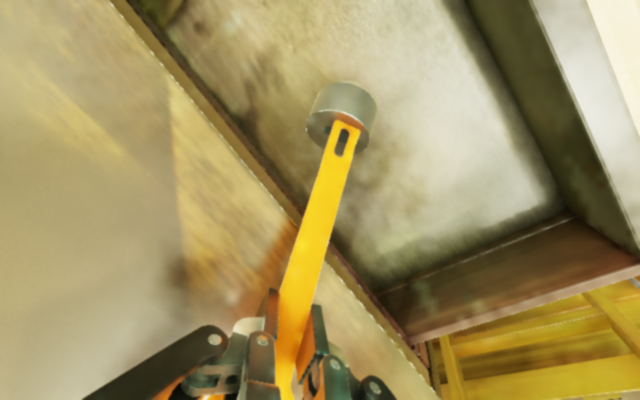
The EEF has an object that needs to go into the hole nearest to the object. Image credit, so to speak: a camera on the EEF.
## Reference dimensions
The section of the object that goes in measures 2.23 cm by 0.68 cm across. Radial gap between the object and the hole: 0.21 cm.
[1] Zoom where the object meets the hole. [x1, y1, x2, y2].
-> [260, 60, 410, 210]
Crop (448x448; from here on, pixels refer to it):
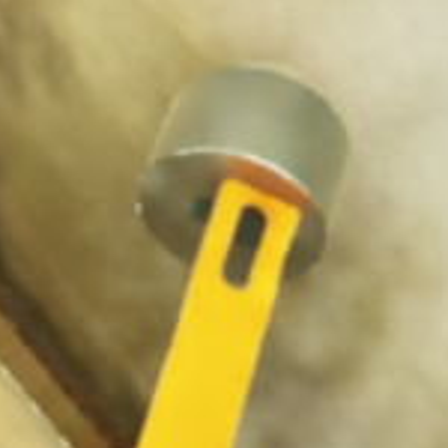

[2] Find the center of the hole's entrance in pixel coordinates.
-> (229, 224)

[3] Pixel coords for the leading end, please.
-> (261, 196)

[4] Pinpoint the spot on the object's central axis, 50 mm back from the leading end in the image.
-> (212, 354)

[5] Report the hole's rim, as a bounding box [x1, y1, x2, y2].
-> [187, 196, 273, 249]

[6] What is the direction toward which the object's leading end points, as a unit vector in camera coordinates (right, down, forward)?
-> [0.28, -0.87, 0.41]

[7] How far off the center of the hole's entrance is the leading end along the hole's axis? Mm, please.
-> 1.0 mm

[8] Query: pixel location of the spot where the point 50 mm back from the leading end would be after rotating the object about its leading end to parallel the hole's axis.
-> (209, 355)

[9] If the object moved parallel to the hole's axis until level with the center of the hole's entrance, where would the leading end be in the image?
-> (262, 193)

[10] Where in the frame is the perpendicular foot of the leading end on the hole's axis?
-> (228, 227)

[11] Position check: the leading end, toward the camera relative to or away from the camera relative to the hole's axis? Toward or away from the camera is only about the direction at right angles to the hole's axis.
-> Toward

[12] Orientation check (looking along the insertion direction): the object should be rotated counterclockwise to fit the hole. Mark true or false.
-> False

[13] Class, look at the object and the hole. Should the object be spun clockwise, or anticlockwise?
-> clockwise

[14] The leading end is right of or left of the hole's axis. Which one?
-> Right

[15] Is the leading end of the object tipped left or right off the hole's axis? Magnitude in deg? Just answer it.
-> Left, 1 degree
